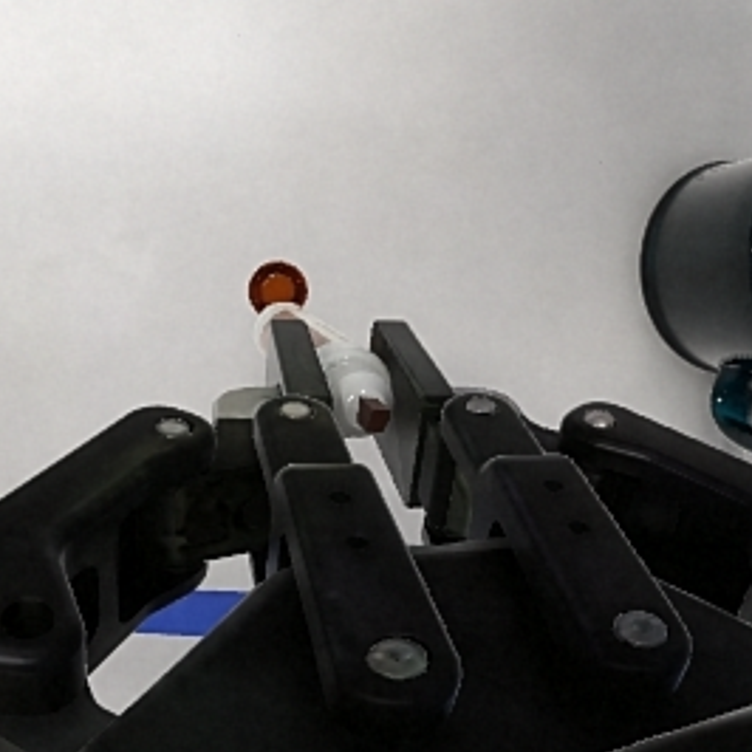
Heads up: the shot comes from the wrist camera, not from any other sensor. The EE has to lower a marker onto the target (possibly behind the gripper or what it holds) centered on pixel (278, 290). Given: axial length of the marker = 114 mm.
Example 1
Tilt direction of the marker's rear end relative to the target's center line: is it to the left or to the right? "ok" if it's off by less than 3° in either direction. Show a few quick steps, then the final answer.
Leading end at (283, 332)
50 mm back along its center line: (312, 359)
If it were straight, that would be at (291, 342)
The difference has a component of 21.7 px to the right
At about 4.33 px/mm, that's 21.7 / 4.33 = 5.0 mm
Its rear end leans asin(5.0 / 50) = 6° that way, so its leading end points to the left
Final answer: Right
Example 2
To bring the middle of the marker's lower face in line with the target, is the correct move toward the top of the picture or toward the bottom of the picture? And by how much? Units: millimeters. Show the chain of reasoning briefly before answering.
Leading end at (283, 332), target at (278, 290)
Gap along the axis ≈ 6.0 mm
Pushed straight on, it lands at (282, 331)
Its miss has a component of 40.4 px toward the bottom of the picture
Scale that way ≈ 3.38 px/mm
Offset = 40.4 / 3.38 = 12.0 mm
Final answer: 12.0 mm up
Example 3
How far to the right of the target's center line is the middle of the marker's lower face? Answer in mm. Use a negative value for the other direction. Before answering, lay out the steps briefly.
Leading end at (283, 332), target at (278, 290)
Gap along the axis ≈ 6.0 mm
Pushed straight on, it lands at (282, 331)
Its miss has a component of 4.4 px to the right
Scale that way ≈ 3.38 px/mm
Offset = 4.4 / 3.38 = 1.3 mm
Final answer: 1.3
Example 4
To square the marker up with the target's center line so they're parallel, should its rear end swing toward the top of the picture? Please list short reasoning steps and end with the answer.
Leading end at (283, 332)
50 mm back along its center line: (312, 359)
If it were straight, that would be at (291, 342)
The difference has a component of 17.1 px toward the bottom of the picture
At about 4.32 px/mm, that's 17.1 / 4.32 = 4.0 mm
Its rear end leans asin(4.0 / 50) = 5° that way, so its leading end points toward the top of the picture
Final answer: Yes
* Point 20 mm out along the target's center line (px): (280, 290)
